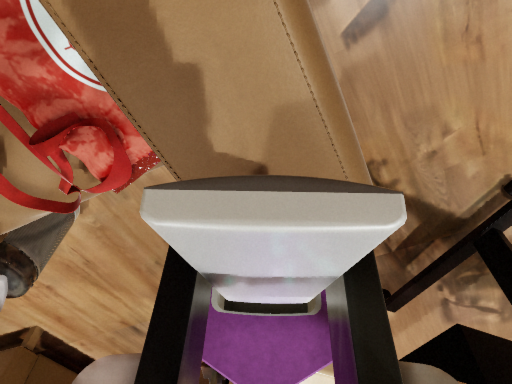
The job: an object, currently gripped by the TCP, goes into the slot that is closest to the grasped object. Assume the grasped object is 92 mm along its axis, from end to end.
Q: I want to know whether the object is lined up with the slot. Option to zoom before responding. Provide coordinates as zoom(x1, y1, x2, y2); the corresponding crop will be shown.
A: zoom(150, 90, 430, 370)
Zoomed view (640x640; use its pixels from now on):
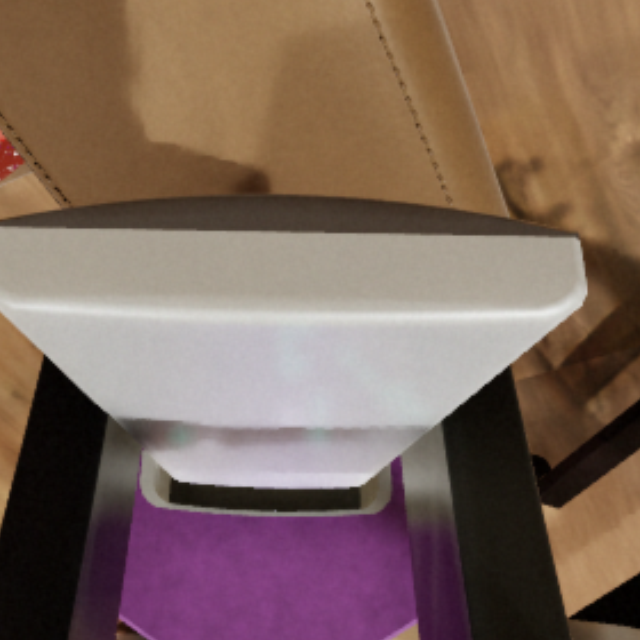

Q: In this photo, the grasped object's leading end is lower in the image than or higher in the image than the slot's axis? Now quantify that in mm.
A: 0.4 mm higher

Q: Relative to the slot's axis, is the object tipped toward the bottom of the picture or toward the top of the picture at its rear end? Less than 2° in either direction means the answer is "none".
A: down

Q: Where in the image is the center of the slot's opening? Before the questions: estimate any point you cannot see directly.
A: x=265, y=471

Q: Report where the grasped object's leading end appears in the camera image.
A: x=268, y=463

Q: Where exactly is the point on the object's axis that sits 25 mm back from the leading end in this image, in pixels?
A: x=269, y=440

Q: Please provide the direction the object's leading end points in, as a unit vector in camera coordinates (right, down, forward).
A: [0.03, 0.39, 0.92]

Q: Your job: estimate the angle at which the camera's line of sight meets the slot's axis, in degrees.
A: 9

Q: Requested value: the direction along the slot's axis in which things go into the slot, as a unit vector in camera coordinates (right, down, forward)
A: [0.02, 0.44, 0.90]

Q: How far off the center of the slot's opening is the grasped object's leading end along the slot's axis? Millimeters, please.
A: Can't tell exactly when looking along the axis: probably 0 to 10 mm. A look from the side would settle it.

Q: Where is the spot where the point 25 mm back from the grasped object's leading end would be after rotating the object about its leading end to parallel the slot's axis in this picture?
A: x=270, y=430

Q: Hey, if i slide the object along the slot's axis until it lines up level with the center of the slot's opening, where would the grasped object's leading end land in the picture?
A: x=268, y=469

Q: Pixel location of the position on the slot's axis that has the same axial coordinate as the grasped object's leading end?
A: x=265, y=465
